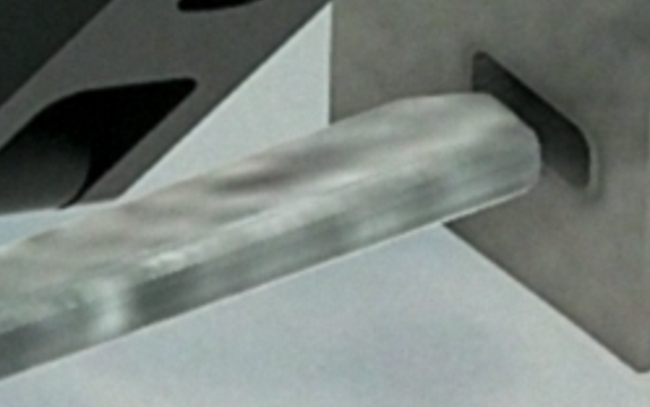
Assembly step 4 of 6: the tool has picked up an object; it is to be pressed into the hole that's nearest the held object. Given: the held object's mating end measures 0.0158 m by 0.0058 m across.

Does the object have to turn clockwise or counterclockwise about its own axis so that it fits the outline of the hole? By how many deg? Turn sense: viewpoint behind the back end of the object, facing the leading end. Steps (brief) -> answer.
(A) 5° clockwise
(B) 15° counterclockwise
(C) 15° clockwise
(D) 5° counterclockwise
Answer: Across its leading end, its midline runs from (510, 94) to (514, 154)
Matched to the hole, that would run from (515, 98) to (509, 151)
So it's rolled about 15° counterclockwise
Final answer: C
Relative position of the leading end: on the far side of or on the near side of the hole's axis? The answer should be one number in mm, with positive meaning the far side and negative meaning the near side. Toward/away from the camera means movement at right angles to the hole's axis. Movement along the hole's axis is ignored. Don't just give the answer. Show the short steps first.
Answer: Leading end at (512, 124), hole at (530, 120)
Gap along the axis ≈ 1.6 mm
Pushed straight in, it lands at (527, 118)
Its miss has a component of 1.8 px to the far side
Scale that way ≈ 5.93 px/mm
Offset = 1.8 / 5.93 = 0.3 mm
Final answer: +0.3
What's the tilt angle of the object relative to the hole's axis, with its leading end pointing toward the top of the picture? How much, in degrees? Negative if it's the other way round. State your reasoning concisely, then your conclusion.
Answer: Leading end at (512, 124)
50 mm back along its center line: (31, 302)
If it were straight, that would be at (27, 335)
The difference has a component of 28.4 px toward the top of the picture
At about 12.23 px/mm, that's 28.4 / 12.23 = 2.3 mm
Its back end leans asin(2.3 / 50) = 3° that way, so its leading end points toward the bottom of the picture
Final answer: -3
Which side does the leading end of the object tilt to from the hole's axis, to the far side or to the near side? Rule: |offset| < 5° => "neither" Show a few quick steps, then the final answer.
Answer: If it were straight, the object would be seen about 60° from end-on
It's seen about 57° from end-on
Its back end leans 60 - 57 = 3° to the near side, so its leading end points to the far side
Final answer: neither
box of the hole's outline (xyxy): [471, 52, 590, 187]
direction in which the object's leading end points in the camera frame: [0.78, -0.31, 0.54]
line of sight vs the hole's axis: 60°
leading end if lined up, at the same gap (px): (515, 126)
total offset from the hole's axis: 0.4 mm
